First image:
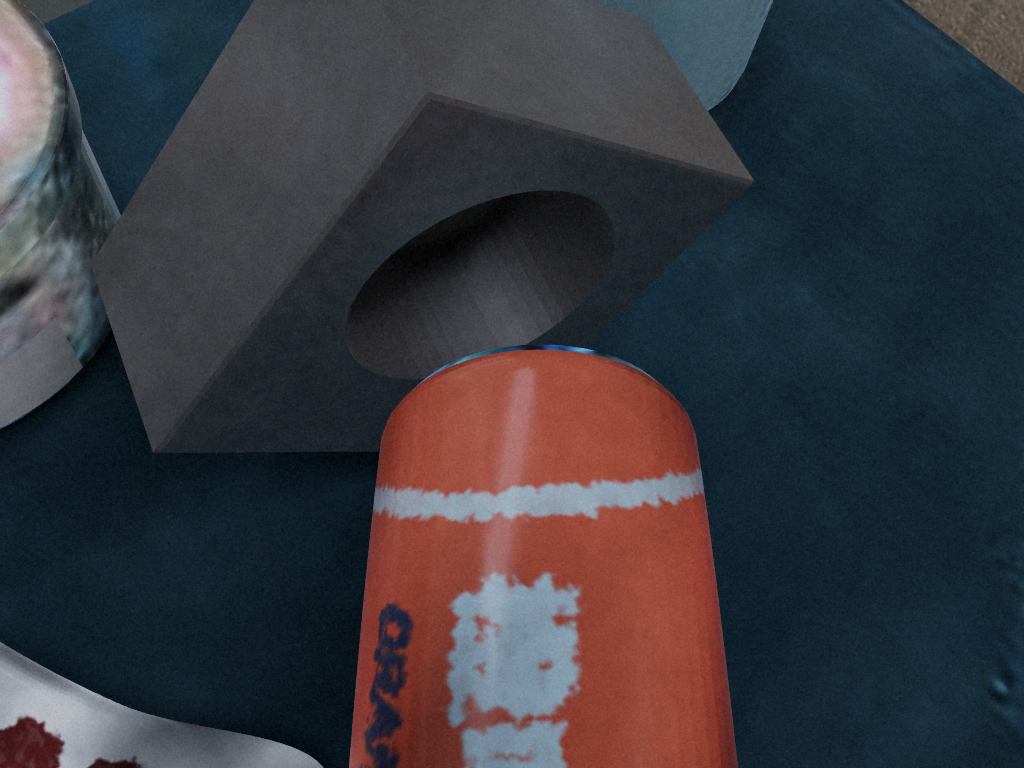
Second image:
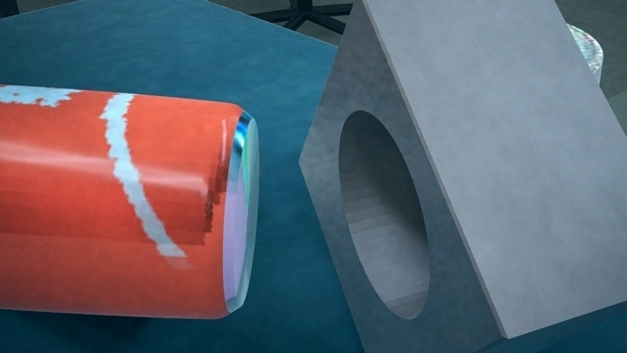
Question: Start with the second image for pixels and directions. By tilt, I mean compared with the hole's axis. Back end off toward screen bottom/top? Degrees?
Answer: Toward screen top, 18°
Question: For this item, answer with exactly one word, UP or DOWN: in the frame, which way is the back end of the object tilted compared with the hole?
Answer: UP
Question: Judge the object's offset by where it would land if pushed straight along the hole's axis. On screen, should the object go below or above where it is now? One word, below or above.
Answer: below
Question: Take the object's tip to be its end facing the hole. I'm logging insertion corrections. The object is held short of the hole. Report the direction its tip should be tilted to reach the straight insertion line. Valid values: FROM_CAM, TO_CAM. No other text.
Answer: FROM_CAM
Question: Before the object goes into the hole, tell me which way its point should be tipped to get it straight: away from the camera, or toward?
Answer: Away
